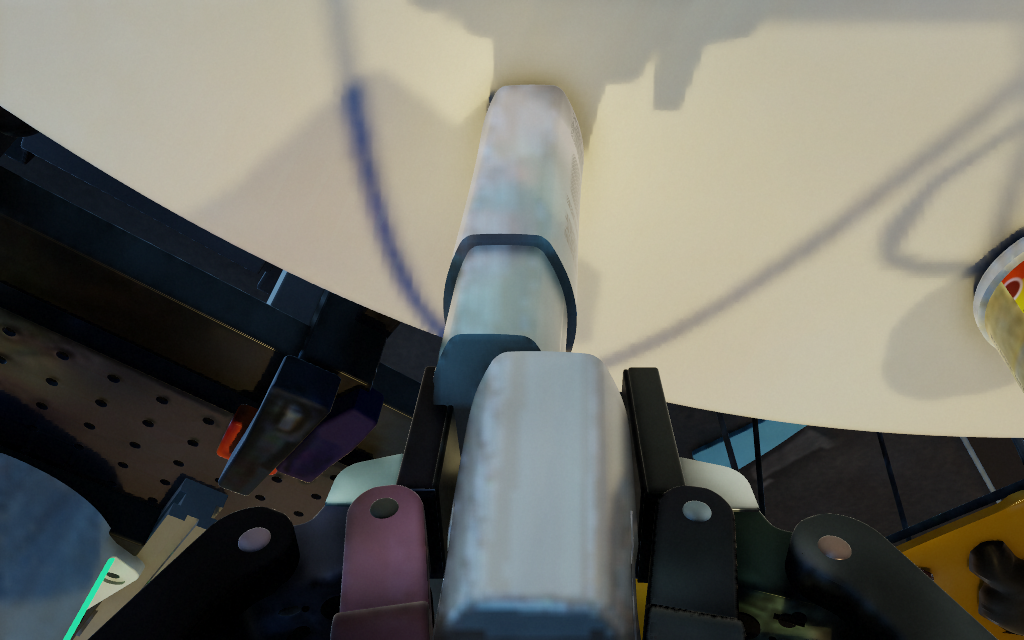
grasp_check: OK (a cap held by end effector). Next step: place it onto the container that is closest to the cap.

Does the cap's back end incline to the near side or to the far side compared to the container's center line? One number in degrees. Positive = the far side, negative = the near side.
-2
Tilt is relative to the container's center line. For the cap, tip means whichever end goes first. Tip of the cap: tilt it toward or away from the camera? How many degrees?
Toward, 2°
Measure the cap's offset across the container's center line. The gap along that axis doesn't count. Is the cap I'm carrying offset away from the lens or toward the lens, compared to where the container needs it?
It's offset toward the lens.
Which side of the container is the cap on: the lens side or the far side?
the lens side
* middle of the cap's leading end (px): (548, 444)
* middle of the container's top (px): (498, 410)
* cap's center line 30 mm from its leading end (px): (539, 599)
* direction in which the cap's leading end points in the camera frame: [0.08, -0.64, 0.77]
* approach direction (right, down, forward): [0.08, -0.66, 0.74]
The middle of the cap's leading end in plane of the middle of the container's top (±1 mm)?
no
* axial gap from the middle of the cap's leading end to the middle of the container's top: 8 mm
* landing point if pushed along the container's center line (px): (550, 412)
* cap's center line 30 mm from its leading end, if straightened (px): (539, 602)
